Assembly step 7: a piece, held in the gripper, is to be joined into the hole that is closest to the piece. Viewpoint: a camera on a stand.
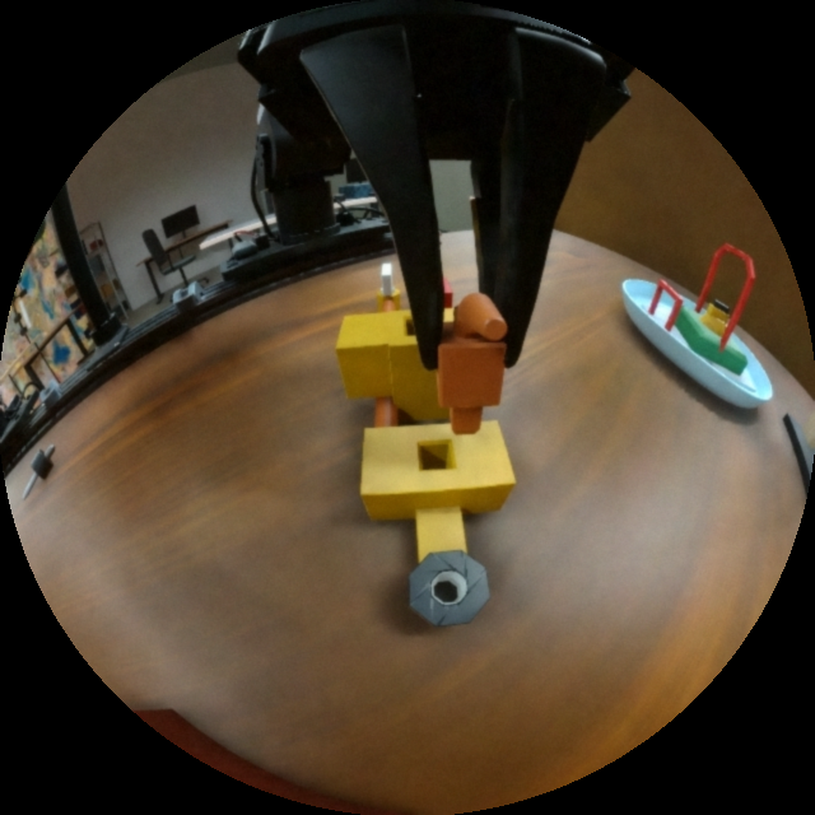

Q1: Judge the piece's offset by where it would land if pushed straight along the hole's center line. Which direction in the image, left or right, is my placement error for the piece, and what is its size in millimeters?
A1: Right, 7.0 mm
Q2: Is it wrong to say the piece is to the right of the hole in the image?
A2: No
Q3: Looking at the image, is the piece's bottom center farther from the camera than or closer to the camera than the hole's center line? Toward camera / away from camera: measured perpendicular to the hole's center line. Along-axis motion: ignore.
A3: farther
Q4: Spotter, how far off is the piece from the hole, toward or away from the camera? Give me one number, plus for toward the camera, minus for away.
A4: -6.0 mm
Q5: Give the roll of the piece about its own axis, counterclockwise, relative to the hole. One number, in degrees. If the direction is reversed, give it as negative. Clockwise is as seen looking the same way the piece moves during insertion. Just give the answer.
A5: -4
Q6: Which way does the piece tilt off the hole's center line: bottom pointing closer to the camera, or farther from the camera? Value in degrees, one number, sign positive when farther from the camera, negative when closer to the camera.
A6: -8
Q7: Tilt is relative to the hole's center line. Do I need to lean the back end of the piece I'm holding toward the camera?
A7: Yes.
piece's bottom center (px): (463, 428)
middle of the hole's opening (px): (436, 454)
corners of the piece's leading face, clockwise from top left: (451, 421), (473, 420), (477, 436), (453, 437)
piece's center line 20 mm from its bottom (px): (467, 368)
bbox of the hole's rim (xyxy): [419, 440, 454, 469]
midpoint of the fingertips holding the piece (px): (467, 360)
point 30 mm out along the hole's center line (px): (441, 376)
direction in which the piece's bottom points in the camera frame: [0.08, 0.79, 0.60]
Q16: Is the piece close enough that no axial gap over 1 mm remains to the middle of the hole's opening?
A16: no
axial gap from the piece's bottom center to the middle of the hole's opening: 0.64 cm
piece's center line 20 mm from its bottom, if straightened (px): (472, 375)
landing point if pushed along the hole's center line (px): (461, 441)
